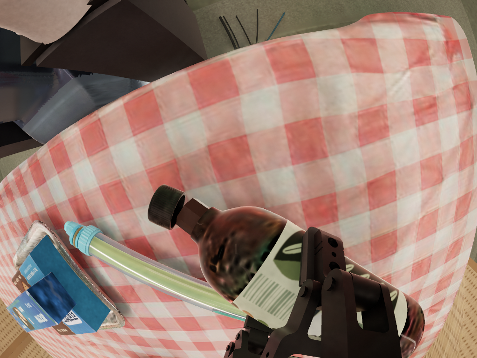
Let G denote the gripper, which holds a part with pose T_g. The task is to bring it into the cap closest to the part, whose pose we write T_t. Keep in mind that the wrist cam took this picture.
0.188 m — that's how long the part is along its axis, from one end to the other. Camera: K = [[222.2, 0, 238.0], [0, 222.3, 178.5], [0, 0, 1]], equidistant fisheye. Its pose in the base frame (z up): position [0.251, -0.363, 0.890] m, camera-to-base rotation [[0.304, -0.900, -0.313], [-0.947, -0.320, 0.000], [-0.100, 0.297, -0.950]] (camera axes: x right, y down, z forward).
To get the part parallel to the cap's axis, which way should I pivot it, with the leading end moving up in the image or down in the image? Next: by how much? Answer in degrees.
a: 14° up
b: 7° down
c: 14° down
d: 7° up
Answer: c
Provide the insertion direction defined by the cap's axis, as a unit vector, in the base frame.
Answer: [0.03, 1.00, 0.00]
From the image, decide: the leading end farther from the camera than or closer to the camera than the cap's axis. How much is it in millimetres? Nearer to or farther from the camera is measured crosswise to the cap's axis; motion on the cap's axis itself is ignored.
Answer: Unclear from this view: probably between 12.0 mm closer and 3.0 mm farther. A closer look or another angle would help.
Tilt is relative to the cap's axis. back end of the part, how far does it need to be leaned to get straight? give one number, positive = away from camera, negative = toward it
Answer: +10°
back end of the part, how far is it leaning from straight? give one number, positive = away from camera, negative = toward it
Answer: -10°
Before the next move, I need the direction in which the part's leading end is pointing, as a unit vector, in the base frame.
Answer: [0.15, 0.95, -0.28]
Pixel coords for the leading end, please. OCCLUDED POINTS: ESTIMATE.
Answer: [186, 211]
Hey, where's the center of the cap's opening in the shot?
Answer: [177, 211]
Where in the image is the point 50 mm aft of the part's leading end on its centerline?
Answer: [246, 253]
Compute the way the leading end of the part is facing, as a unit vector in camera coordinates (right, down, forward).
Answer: [-0.82, -0.52, 0.22]
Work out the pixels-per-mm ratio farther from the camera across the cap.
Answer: 0.3
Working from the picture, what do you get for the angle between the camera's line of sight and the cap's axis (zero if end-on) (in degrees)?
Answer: 79°
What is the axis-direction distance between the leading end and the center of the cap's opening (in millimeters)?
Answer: 5.7 mm
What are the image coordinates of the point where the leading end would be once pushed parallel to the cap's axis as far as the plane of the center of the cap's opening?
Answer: [179, 208]
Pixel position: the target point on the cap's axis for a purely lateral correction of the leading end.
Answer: [185, 214]
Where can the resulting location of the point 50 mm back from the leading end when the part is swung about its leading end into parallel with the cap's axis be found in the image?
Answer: [254, 236]
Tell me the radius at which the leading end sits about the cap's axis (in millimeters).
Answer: 2.4 mm
